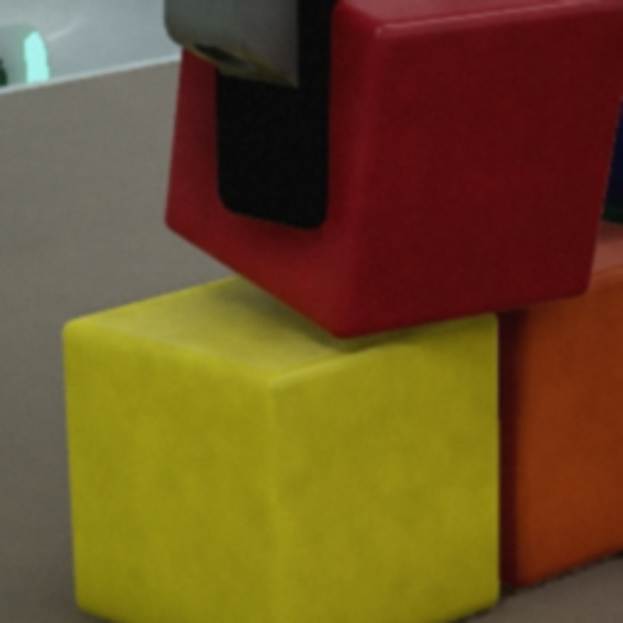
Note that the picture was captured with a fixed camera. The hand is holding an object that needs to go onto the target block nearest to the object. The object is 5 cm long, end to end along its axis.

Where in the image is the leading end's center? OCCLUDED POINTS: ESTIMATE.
(372, 263)
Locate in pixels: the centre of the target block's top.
(277, 314)
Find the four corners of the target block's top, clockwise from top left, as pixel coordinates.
(57, 320), (282, 260), (502, 309), (272, 377)
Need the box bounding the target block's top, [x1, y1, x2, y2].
[57, 260, 502, 377]
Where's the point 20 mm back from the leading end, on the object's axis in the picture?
(388, 146)
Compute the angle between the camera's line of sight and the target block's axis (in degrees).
75
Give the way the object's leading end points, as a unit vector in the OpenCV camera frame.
[-0.07, 0.89, 0.44]
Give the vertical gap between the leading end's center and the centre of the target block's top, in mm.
5.3
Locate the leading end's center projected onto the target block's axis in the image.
(276, 282)
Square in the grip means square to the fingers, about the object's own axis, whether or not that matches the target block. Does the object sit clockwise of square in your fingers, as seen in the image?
Yes
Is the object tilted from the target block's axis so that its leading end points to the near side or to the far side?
Far side
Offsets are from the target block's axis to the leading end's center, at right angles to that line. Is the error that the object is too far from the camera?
Yes
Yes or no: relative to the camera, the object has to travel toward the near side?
Yes
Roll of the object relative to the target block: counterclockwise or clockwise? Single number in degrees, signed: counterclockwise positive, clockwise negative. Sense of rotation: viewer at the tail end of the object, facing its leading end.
-9
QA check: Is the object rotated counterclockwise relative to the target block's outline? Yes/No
No
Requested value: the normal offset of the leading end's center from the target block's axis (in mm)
18.1
